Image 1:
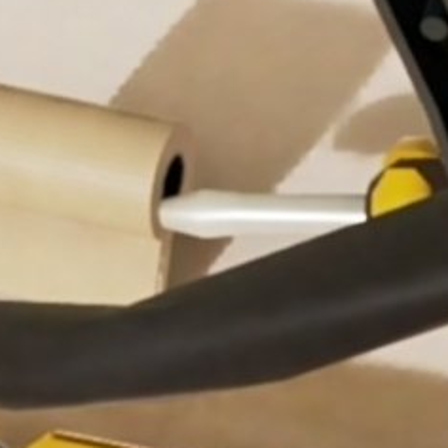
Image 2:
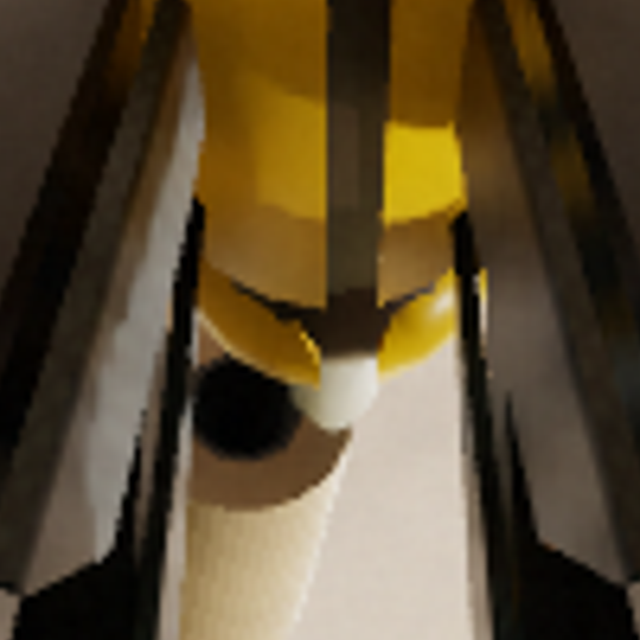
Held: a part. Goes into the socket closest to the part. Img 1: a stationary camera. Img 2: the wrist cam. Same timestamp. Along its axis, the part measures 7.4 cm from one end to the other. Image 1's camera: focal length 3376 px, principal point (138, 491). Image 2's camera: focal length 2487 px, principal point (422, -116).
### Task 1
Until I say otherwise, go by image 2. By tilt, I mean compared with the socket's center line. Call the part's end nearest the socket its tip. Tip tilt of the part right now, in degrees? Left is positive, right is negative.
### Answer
-5°

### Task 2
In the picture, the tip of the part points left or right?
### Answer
right

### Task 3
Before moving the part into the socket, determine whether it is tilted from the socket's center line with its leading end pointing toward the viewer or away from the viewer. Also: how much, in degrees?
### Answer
away, 11°

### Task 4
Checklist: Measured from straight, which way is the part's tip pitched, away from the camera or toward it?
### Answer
The tip is pitched 11° away from the camera.
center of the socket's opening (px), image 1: (173, 182)
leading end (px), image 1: (164, 213)
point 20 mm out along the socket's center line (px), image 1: (337, 218)
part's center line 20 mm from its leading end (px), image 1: (333, 213)
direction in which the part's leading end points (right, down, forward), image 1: [-0.94, -0.03, 0.35]
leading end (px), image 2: (333, 405)
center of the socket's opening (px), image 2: (242, 406)
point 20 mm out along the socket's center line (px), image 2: (278, 239)
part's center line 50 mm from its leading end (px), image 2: (335, 51)
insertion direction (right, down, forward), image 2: [-0.16, 0.63, 0.76]
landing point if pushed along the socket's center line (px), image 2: (330, 415)
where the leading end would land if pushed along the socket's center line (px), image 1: (154, 211)
